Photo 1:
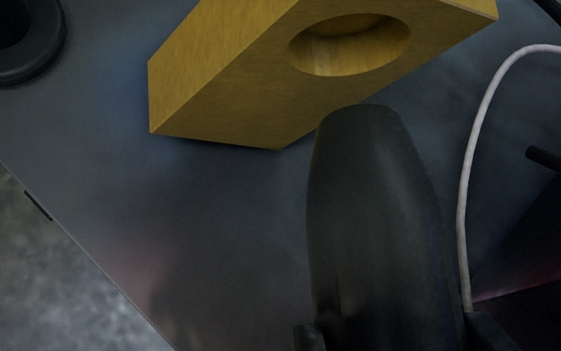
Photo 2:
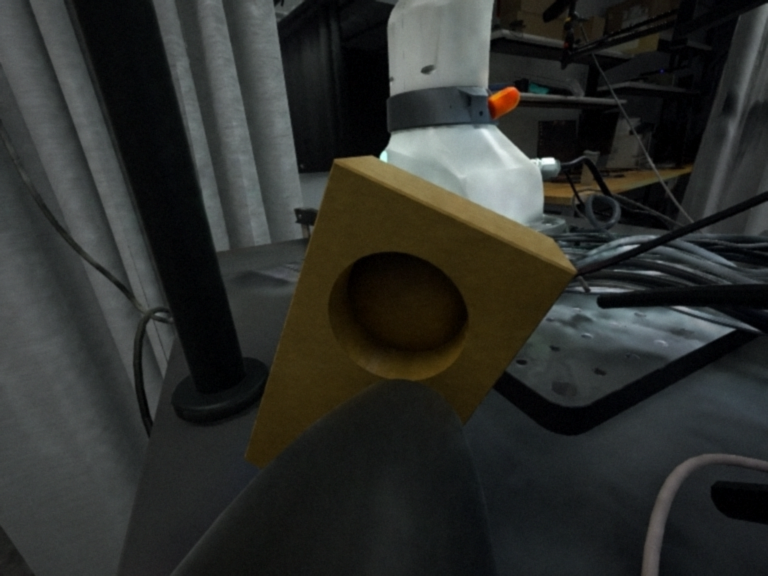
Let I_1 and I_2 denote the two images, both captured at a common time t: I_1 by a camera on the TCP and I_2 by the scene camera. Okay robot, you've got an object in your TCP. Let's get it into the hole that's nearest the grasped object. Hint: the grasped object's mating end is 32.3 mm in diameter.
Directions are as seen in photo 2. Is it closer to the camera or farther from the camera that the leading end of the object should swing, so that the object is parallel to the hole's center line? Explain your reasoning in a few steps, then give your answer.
If it were straight, the object would be seen about 46° from end-on
It's seen about 40° from end-on
Its back end leans 46 - 40 = 6° closer to the camera, so its leading end points farther from the camera
Answer: closer

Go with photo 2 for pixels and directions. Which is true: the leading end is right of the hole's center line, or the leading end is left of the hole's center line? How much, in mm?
right, 11.0 mm

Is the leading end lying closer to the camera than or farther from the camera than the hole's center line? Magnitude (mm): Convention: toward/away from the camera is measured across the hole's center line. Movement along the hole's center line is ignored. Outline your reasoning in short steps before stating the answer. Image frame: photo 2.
Photo 2: leading end at (407, 425), hole at (394, 321)
Photo 1: leading end at (358, 120), hole at (348, 47)
Let g be the gap along the axis, d the offset away from photo 2's camera, and s the offset to the right in photo 2
s ≈ 11.0 mm
In photo 2 it looks 19.5 mm out along the axis: 0.51 g + 0.85 d - 0.11 s = 19.5
In photo 1 it looks 22.1 mm out along the axis: 0.89 g + 0.38 d + 0.27 s = 22.1
Solving: g = 14.9 mm, d = 15.4 mm
Answer: farther, 15.4 mm

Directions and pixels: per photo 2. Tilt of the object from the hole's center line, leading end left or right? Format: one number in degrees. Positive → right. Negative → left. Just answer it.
3
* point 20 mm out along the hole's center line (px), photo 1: (357, 113)
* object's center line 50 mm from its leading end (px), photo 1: (381, 282)
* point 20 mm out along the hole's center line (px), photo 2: (371, 368)
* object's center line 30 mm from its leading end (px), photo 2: (359, 561)
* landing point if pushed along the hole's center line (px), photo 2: (418, 383)
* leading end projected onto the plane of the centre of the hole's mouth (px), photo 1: (351, 76)

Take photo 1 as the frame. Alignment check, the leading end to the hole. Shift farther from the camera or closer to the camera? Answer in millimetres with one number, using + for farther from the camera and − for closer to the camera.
-18.8

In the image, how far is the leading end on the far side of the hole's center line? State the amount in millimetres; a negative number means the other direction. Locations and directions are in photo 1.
18.8

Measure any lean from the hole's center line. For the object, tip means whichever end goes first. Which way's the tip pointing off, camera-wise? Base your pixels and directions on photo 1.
Away from the camera.
